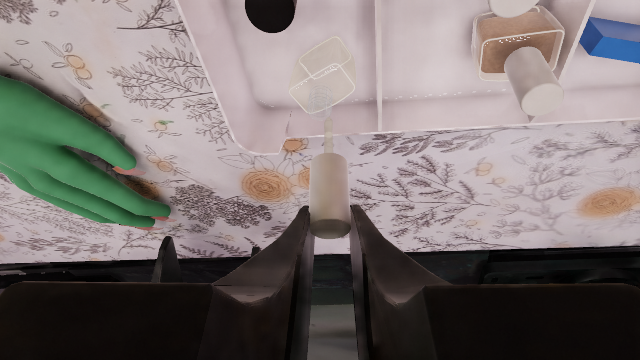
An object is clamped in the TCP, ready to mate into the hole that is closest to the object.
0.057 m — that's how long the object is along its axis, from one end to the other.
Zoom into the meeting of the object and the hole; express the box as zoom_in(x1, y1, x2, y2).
zoom_in(250, 90, 350, 190)
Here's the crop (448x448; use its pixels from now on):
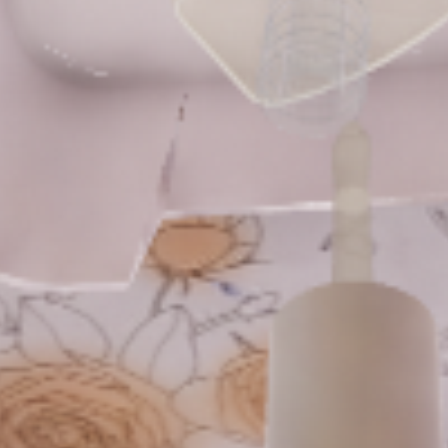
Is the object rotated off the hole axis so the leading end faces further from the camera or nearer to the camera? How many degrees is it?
3° nearer
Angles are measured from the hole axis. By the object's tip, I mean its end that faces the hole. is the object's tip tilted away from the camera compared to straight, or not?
no
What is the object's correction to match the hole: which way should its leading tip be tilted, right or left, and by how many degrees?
Right, 4 degrees
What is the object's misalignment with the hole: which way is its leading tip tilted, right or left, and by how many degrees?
Left, 4 degrees
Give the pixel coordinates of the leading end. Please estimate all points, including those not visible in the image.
(350,128)
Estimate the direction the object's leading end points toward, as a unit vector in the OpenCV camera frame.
[0.00, -0.80, 0.60]
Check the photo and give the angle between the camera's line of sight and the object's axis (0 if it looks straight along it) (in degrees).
44
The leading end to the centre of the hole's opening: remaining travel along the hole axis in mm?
5 mm
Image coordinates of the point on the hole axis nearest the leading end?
(307,128)
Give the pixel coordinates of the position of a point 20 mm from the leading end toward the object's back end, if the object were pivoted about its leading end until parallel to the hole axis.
(339,267)
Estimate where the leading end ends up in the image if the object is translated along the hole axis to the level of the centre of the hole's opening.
(353,99)
